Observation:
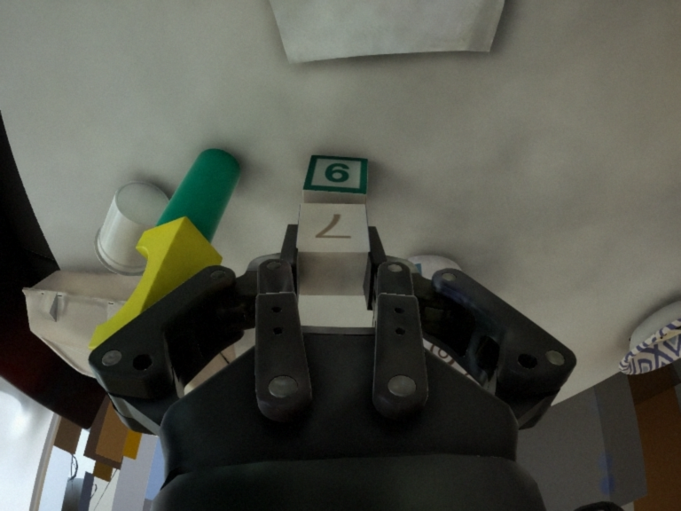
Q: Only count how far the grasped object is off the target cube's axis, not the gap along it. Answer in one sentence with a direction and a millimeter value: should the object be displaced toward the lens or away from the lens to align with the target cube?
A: It should be displaced 2 mm toward the lens.
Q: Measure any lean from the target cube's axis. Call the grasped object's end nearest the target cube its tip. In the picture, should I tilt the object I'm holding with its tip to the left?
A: No
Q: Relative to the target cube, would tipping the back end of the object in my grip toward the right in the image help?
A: No
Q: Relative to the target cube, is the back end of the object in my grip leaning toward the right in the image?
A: Yes
